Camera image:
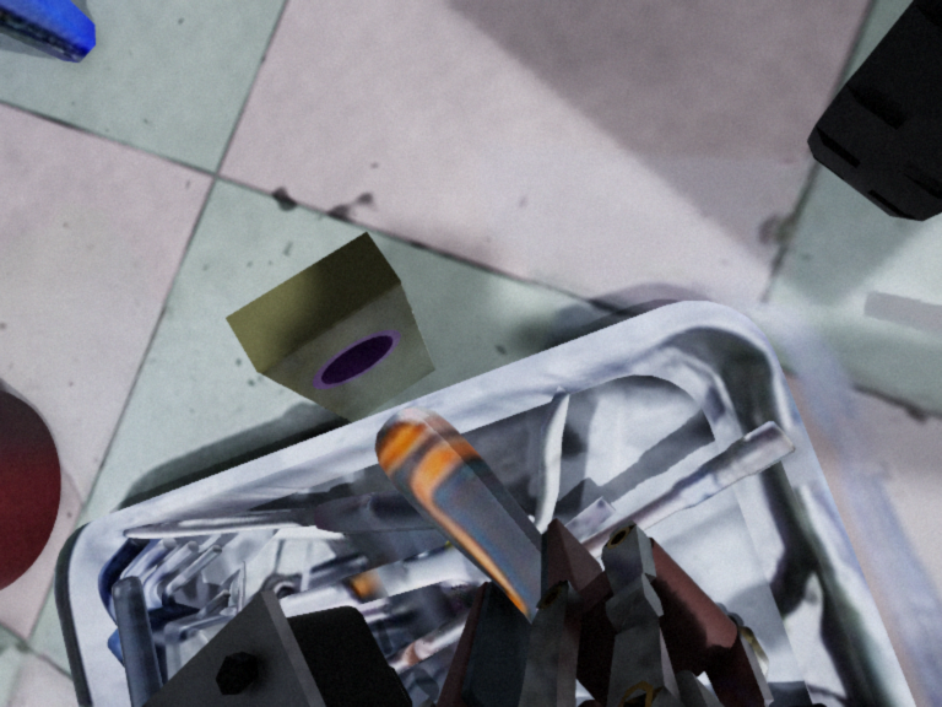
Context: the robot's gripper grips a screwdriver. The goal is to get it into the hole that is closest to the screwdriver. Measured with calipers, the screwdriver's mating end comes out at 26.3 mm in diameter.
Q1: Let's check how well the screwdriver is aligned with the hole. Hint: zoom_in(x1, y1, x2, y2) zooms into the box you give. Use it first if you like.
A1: zoom_in(120, 257, 570, 707)
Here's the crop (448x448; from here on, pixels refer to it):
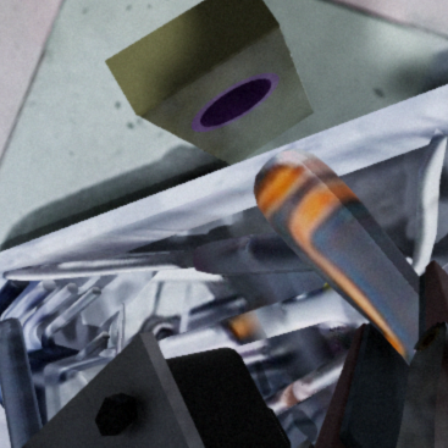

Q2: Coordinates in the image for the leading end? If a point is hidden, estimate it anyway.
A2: [268, 161]

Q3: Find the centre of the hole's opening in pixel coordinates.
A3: [236, 103]

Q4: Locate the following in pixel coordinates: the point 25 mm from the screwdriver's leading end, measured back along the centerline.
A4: [318, 215]

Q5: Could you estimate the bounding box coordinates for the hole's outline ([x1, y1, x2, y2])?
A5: [200, 78, 271, 126]

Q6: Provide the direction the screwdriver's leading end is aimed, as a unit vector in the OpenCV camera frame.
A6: [-0.69, -0.72, 0.11]

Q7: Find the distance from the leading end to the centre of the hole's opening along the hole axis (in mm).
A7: 24.4

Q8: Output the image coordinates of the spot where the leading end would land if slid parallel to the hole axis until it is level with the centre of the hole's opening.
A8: [232, 104]

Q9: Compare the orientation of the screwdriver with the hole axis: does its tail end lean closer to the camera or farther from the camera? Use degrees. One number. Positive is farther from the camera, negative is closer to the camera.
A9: +4

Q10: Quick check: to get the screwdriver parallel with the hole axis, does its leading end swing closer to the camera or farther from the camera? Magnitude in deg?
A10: 4 degrees farther

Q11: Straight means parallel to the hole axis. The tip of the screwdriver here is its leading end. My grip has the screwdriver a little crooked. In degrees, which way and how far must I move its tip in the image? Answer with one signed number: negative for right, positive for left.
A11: -10°

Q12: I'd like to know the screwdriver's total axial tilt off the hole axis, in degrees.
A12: 11
